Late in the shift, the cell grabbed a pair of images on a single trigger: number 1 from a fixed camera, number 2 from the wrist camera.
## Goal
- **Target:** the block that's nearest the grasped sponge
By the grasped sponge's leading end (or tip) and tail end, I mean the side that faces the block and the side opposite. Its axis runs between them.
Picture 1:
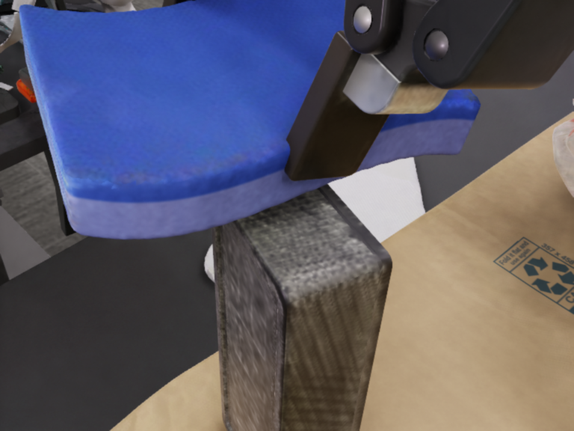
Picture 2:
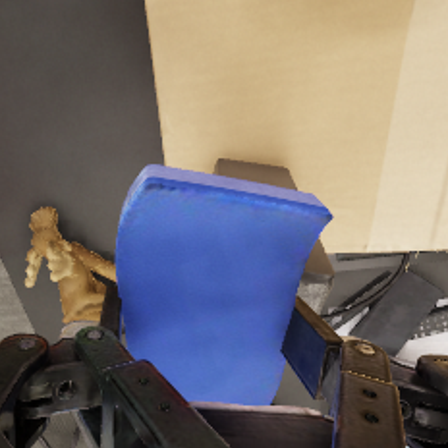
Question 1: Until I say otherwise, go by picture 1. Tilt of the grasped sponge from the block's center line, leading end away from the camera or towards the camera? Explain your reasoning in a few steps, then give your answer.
Leading end at [249, 117]
20 mm back along its center line: [259, 57]
If it were straight, that would be at [249, 53]
The difference has a component of 3.0 px towards the camera
At about 1.84 px/mm, that's 3.0 / 1.84 = 1.6 mm
Its tail end leans asin(1.6 / 20) = 5° that way, so its leading end points away from the camera
=> Away
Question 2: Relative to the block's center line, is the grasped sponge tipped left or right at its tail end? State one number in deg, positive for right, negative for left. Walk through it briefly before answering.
Leading end at [249, 117]
20 mm back along its center line: [259, 57]
If it were straight, that would be at [249, 53]
The difference has a component of 10.1 px right
At about 3.78 px/mm, that's 10.1 / 3.78 = 2.7 mm
Its tail end leans asin(2.7 / 20) = 8° that way, so its leading end points left
=> 8
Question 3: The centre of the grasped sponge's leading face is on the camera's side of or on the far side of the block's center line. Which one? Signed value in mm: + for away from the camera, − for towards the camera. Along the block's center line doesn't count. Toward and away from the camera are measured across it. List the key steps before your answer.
Picture 1: leading end at [249, 117], block at [295, 215]
Picture 2: leading end at [199, 297], block at [269, 295]
Let g be the gap along the axis, d the offset away from picture 1's camera, and s the offset to the right in picture 1
s ≈ -13.4 mm
In picture 1 it looks 27.2 mm out along the axis: 0.75 g + 0.66 d + 0.03 s = 27.2
In picture 2 it looks -2.7 mm out along the axis: 0.64 g - 0.6 d - 0.49 s = -2.7
Solving: g = 12.0 mm, d = 28.2 mm
=> 28.2
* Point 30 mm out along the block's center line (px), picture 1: [301, 120]
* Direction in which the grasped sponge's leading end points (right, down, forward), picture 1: [-0.17, 0.68, 0.71]
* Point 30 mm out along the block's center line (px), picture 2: [279, 345]
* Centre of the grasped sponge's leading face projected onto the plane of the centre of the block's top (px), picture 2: [199, 281]
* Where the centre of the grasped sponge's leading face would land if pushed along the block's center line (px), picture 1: [249, 151]
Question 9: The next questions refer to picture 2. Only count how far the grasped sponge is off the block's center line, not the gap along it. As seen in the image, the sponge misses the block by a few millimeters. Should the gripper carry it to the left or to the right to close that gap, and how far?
To the right, 29.7 mm
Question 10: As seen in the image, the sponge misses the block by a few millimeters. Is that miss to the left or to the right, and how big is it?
To the left, 29.7 mm
